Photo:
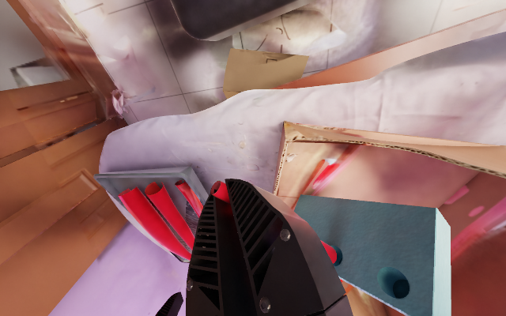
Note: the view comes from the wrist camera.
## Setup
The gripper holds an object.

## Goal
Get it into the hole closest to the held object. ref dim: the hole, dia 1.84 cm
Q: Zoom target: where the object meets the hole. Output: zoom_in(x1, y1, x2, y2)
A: zoom_in(280, 210, 380, 310)
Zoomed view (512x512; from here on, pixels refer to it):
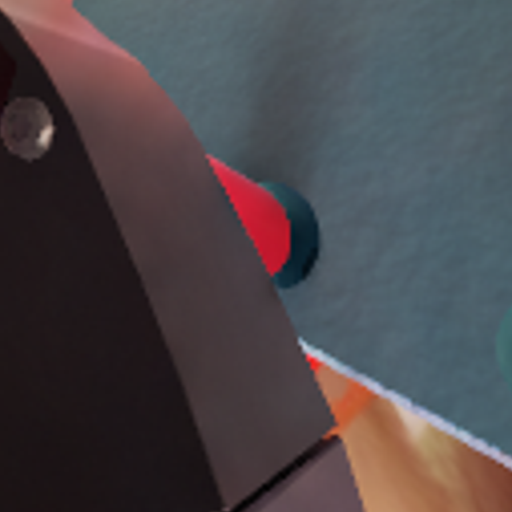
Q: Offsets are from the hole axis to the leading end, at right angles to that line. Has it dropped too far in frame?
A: Yes
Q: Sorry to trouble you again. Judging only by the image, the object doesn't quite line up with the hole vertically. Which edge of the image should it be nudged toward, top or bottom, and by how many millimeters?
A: Top, 2.2 mm
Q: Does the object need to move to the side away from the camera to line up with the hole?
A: No
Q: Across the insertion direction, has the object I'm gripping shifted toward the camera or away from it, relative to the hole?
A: It has shifted away from the camera.
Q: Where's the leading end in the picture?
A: (245, 230)
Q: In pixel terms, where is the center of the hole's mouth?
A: (271, 233)
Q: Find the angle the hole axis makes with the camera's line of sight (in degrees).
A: 34
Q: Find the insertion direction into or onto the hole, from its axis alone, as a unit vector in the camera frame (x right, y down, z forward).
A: [0.73, 0.60, 0.32]
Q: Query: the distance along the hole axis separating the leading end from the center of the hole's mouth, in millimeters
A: 3.9
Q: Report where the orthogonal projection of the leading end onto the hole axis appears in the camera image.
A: (259, 224)
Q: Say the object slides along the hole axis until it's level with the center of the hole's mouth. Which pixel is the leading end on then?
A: (257, 238)
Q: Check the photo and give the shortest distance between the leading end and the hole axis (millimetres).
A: 2.9
